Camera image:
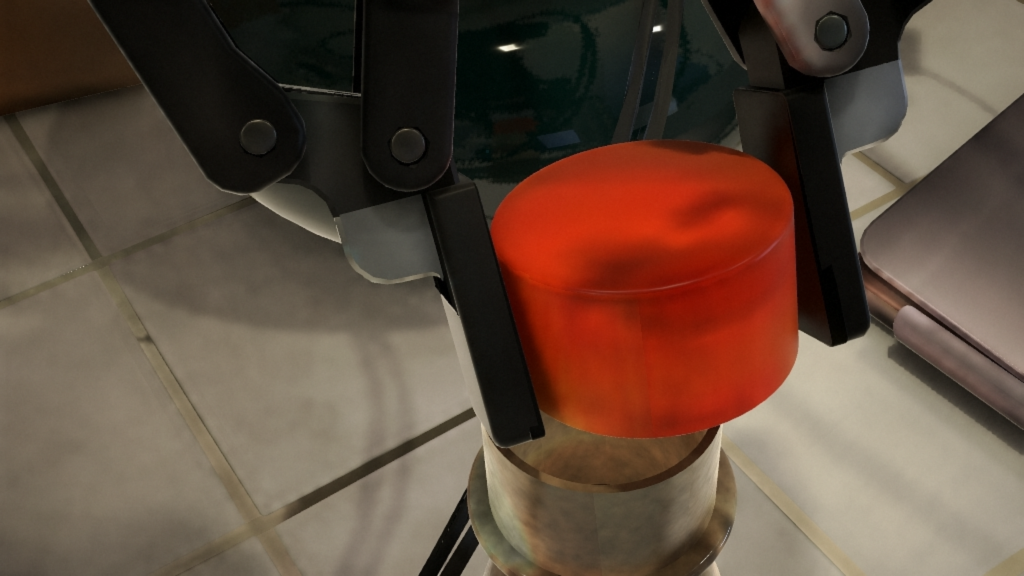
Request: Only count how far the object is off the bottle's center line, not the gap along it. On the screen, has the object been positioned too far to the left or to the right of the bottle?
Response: It has been positioned too far to the right.

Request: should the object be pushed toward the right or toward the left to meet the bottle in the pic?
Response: toward the left

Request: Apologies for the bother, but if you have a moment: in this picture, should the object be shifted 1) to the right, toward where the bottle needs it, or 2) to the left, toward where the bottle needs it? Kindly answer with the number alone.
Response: 2

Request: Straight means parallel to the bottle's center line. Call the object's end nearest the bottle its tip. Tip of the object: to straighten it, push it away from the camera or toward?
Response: Away

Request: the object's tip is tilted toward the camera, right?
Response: yes

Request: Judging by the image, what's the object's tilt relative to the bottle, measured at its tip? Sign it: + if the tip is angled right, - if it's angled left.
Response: 7°

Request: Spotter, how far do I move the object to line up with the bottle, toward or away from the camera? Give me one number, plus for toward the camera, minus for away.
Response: +3.0 mm
